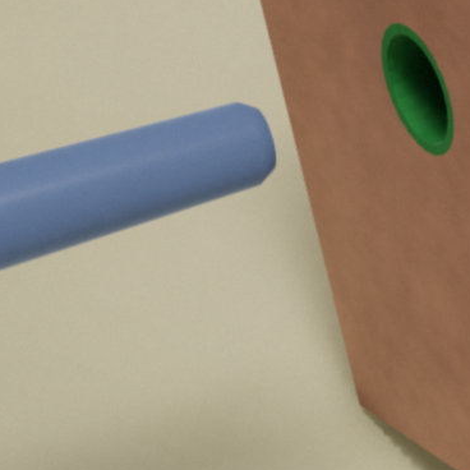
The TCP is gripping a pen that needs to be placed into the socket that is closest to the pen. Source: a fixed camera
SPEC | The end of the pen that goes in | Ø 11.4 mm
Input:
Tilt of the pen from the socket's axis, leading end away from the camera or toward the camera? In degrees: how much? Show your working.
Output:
Leading end at [263, 139]
20 mm back along its center line: [97, 187]
If it were straight, that would be at [104, 199]
The difference has a component of 2.5 px away from the camera
At about 2.39 px/mm, that's 2.5 / 2.39 = 1.0 mm
Its back end leans asin(1.0 / 20) = 3° that way, so its leading end points toward the camera
So: Toward, 3 degrees

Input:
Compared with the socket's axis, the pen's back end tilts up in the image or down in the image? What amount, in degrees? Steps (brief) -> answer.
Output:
Leading end at [263, 139]
20 mm back along its center line: [97, 187]
If it were straight, that would be at [104, 199]
The difference has a component of 13.6 px up in the image
At about 8.98 px/mm, that's 13.6 / 8.98 = 1.5 mm
Its back end leans asin(1.5 / 20) = 4° that way, so its leading end points down in the image
So: Up, 4 degrees

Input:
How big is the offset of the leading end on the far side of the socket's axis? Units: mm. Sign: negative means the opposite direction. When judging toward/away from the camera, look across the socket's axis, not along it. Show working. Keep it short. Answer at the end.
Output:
Leading end at [263, 139], socket at [416, 89]
Gap along the axis ≈ 16.0 mm
Pushed straight in, it lands at [383, 93]
Its miss has a component of 32.6 px away from the camera
Scale that way ≈ 3.4 px/mm
Offset = 32.6 / 3.4 = 9.6 mm
So: 9.6
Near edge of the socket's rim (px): [439, 81]
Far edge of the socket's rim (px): [395, 97]
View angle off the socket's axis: 66 degrees
